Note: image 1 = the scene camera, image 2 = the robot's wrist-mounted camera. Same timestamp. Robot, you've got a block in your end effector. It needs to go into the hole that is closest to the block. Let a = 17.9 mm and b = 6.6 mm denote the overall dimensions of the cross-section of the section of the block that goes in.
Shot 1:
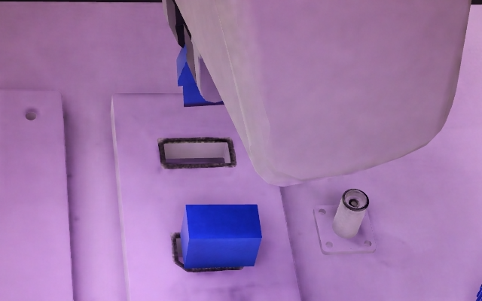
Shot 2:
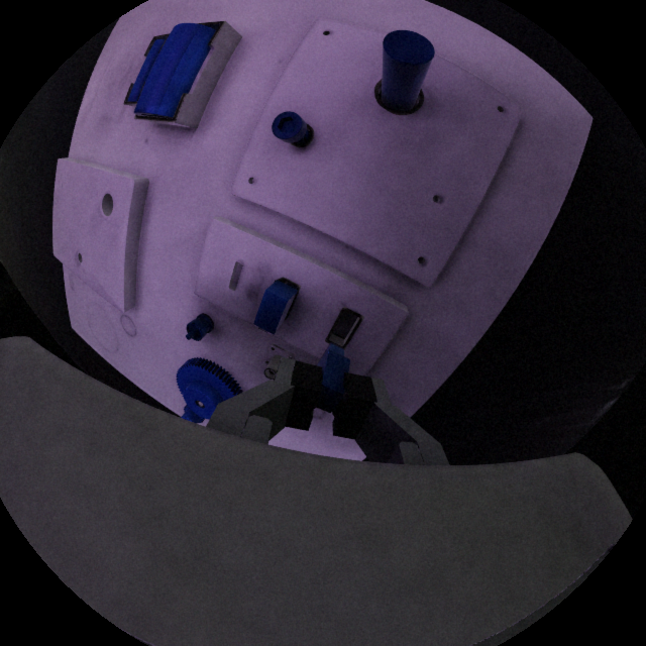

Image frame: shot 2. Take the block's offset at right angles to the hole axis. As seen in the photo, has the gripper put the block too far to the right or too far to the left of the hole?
It has put it too far to the left.
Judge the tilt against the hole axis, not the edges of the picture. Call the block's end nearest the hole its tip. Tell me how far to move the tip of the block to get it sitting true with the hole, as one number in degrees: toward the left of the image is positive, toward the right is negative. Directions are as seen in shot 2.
-8°
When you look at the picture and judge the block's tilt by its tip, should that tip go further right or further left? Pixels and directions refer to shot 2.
The tip should go further right.
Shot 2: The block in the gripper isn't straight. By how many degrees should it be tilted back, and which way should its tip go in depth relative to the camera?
6°, tip toward the camera
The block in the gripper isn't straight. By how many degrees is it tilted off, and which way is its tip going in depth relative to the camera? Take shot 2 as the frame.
6°, tip away from the camera
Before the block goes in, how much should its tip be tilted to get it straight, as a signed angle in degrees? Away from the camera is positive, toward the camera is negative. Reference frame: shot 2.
-6°
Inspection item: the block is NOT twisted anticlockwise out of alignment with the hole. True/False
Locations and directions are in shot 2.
True
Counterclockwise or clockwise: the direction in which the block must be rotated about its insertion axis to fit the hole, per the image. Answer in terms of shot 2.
counterclockwise
